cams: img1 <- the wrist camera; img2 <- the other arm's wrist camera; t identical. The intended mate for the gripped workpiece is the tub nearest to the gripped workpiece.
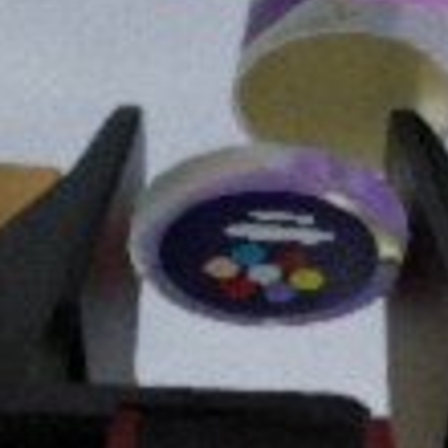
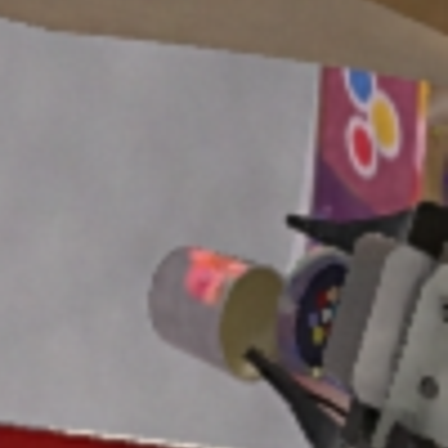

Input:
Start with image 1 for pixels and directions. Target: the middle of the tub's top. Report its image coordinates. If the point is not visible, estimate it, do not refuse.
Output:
(345, 110)
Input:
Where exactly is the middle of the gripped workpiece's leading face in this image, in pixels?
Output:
(268, 234)
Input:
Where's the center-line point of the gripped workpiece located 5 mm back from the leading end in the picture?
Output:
(268, 257)
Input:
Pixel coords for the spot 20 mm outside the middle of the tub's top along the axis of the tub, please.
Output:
(340, 198)
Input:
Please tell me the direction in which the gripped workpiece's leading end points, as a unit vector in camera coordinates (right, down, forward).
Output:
[0.05, -0.81, 0.58]
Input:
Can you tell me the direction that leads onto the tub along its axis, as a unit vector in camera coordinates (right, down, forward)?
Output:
[0.12, -0.85, 0.52]
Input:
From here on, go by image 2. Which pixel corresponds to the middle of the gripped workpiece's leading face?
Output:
(317, 311)
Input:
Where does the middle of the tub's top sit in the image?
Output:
(258, 324)
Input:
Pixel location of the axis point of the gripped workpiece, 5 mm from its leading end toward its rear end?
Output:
(327, 316)
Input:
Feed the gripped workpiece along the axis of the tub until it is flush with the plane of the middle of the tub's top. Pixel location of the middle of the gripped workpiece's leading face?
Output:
(264, 292)
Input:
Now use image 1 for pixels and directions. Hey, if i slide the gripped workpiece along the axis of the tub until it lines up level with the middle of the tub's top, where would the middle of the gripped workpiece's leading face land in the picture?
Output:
(282, 105)
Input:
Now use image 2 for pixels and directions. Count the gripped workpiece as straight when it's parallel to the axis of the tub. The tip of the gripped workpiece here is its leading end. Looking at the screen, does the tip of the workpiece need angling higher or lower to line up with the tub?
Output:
Lower
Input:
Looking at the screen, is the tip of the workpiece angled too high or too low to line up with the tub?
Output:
Too high
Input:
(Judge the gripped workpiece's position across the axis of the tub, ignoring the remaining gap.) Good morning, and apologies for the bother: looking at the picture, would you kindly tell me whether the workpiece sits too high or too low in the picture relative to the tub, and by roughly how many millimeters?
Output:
Too high, by 12 mm
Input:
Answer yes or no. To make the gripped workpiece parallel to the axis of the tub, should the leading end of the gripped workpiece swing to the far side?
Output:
Yes
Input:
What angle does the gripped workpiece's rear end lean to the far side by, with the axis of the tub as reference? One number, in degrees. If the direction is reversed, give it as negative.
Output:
4
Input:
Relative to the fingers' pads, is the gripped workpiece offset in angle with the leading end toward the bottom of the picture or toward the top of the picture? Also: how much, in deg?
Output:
Can't tell exactly from this view: somewhere between 39° up and 15° down. A closer look or another angle would help.
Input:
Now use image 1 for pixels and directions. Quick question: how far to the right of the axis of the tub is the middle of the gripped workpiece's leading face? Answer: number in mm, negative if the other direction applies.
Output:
-12
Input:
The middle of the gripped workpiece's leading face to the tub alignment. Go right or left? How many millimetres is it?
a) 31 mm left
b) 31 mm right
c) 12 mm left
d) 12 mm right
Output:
d
